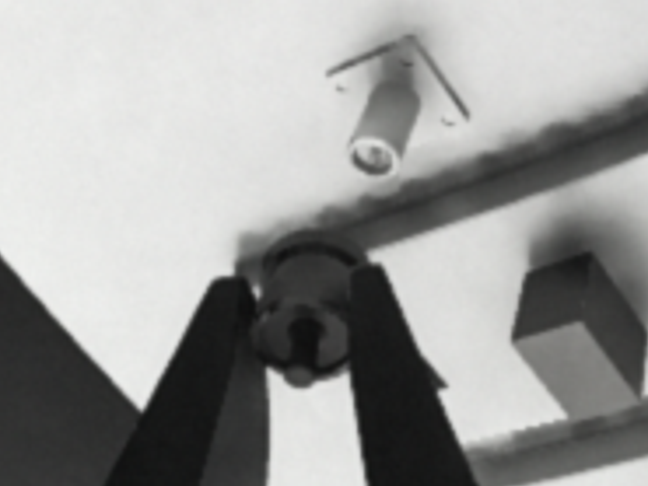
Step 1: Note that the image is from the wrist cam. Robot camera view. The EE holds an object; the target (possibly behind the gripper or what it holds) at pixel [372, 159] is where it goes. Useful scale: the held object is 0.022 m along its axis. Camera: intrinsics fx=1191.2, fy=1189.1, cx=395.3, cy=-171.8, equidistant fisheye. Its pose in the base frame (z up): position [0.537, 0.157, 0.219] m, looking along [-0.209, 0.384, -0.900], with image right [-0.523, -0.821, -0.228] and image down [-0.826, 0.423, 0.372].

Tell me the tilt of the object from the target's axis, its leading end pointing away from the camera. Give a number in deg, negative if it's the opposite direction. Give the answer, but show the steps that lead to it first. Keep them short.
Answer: Leading end at (318, 273)
20 mm back along its center line: (301, 367)
If it were straight, that would be at (271, 383)
The difference has a component of 21.8 px towards the camera
At about 5.1 px/mm, that's 21.8 / 5.1 = 4.3 mm
Its tail end leans asin(4.3 / 20) = 12° that way, so its leading end points away from the camera
So: 12
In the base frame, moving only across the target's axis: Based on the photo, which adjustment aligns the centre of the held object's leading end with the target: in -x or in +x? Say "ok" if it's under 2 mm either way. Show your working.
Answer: Move right ≈ 0.8 mm, along [-0.77, -0.64, 0.00]
Move away from the camera ≈ 0.0 mm, along [-0.64, 0.77, 0.00]
x: 0.8 × -0.77 + 0.0 × -0.64 = -0.6 mm
So: ok
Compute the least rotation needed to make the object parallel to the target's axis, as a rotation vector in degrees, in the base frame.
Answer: [-14, -2, 0]
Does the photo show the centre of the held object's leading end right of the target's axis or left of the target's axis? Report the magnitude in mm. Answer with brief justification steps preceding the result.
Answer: Leading end at (318, 273), target at (372, 159)
Gap along the axis ≈ 25.6 mm
Pushed straight on, it lands at (366, 157)
Its miss has a component of 5.4 px left
Scale that way ≈ 6.81 px/mm
Offset = 5.4 / 6.81 = 0.8 mm
So: left, 0.8 mm
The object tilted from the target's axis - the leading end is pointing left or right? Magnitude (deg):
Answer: left, 7 degrees
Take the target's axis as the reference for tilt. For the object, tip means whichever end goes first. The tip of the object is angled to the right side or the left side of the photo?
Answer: It is angled to the left side.
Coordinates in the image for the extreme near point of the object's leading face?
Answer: (334, 229)
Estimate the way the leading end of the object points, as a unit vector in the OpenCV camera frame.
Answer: [0.04, -0.22, 0.97]
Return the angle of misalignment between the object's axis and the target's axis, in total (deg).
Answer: 14 degrees
